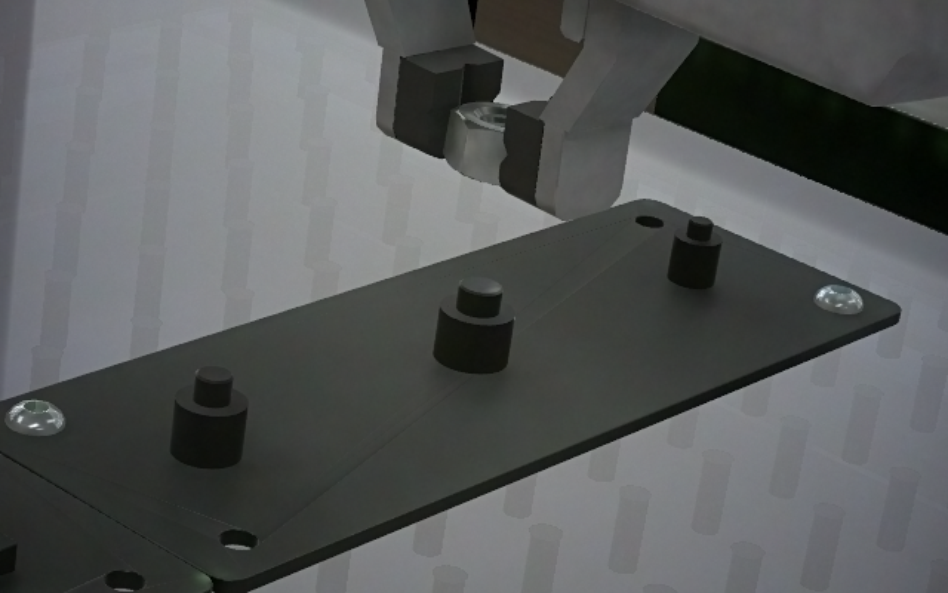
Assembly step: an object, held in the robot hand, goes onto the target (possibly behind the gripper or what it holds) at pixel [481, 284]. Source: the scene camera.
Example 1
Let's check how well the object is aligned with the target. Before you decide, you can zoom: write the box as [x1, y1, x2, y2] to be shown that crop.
[400, 110, 640, 350]
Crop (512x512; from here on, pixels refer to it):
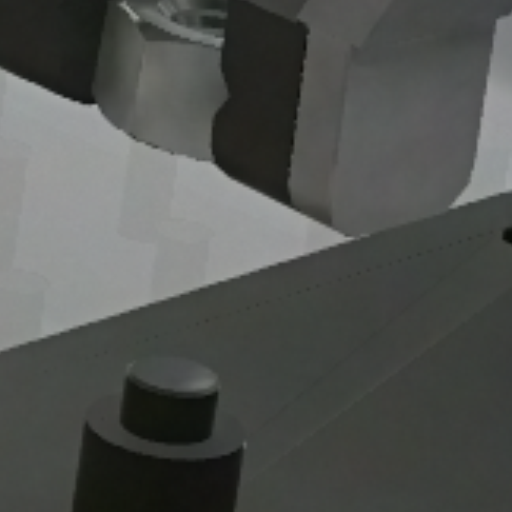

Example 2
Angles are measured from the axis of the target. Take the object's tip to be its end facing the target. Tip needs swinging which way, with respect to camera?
Away from the camera.

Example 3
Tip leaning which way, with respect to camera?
Toward the camera.

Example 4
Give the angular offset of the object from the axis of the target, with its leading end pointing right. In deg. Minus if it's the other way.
-2.3

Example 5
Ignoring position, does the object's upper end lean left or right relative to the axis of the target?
right

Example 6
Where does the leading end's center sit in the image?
(209, 129)

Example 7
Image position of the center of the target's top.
(173, 373)

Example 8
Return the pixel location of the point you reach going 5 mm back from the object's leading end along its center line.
(219, 75)

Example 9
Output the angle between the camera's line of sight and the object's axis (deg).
72.8°

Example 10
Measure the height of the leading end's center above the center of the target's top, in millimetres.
23.4 mm

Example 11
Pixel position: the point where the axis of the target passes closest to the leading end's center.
(210, 126)

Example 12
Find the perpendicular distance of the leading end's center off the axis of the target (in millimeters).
0.9 mm

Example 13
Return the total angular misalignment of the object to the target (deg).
4.1°
